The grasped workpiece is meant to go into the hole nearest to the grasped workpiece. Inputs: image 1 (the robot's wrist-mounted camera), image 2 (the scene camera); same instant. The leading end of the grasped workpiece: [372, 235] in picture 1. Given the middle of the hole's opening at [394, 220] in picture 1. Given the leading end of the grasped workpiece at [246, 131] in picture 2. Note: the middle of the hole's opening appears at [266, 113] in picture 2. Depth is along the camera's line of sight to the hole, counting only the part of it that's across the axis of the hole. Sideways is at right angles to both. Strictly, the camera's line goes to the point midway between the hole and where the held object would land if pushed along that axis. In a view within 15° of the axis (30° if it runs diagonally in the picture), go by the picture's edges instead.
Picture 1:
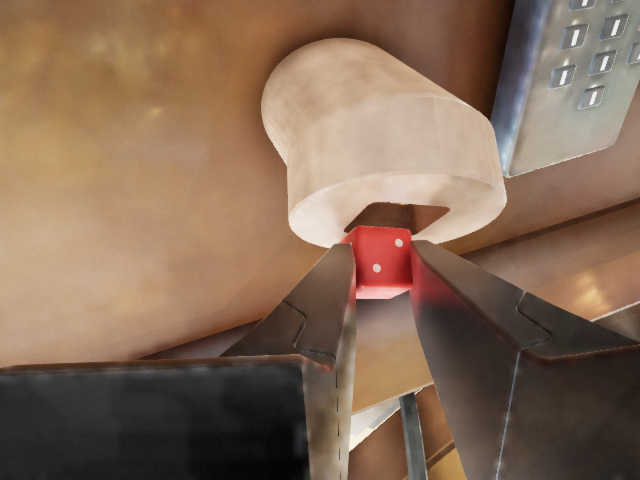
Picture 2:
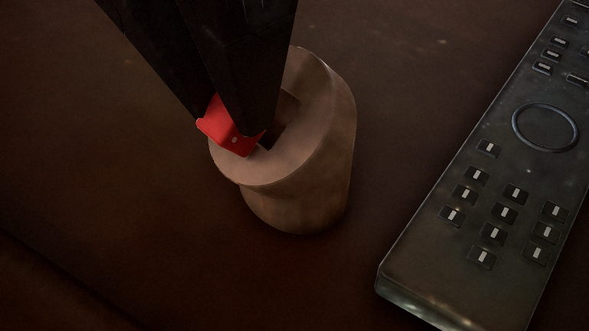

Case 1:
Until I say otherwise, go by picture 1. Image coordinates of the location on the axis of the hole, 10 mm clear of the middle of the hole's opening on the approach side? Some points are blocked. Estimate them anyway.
[399, 264]

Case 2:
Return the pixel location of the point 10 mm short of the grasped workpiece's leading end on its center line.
[375, 276]

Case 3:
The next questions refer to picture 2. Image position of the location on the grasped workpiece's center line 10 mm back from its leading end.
[226, 120]

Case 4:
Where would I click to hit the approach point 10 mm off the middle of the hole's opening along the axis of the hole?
[247, 101]

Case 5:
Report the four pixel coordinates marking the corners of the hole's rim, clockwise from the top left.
[264, 75], [303, 101], [268, 153], [231, 125]

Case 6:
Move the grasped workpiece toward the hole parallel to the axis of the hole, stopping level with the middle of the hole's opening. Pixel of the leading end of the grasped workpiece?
[247, 131]

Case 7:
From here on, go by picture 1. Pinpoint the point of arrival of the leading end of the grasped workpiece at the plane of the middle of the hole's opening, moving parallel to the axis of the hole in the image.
[371, 232]

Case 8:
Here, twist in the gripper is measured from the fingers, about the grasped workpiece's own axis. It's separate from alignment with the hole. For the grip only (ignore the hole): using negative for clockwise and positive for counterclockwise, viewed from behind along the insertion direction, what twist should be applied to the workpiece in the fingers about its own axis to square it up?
19.8°

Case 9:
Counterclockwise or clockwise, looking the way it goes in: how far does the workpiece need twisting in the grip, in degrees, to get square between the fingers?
counterclockwise, 19.8 degrees

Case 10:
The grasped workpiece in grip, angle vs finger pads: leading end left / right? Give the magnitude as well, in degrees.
left, 0.9 degrees

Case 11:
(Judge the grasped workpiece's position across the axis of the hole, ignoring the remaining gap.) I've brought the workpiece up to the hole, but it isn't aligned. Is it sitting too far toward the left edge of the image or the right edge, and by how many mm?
The left edge, 5.4 mm

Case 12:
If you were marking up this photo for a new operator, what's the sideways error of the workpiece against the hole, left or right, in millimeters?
Left, 5.4 mm

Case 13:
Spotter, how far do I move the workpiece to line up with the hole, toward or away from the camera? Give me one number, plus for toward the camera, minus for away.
+6.3 mm

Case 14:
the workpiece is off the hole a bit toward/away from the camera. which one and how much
away, 6.3 mm

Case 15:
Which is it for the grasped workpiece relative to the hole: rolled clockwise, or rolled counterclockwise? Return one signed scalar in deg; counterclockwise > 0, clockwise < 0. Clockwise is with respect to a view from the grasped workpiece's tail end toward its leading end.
-1.6

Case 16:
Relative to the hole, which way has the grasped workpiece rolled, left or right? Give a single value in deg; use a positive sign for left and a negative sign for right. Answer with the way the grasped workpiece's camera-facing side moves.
-1.6
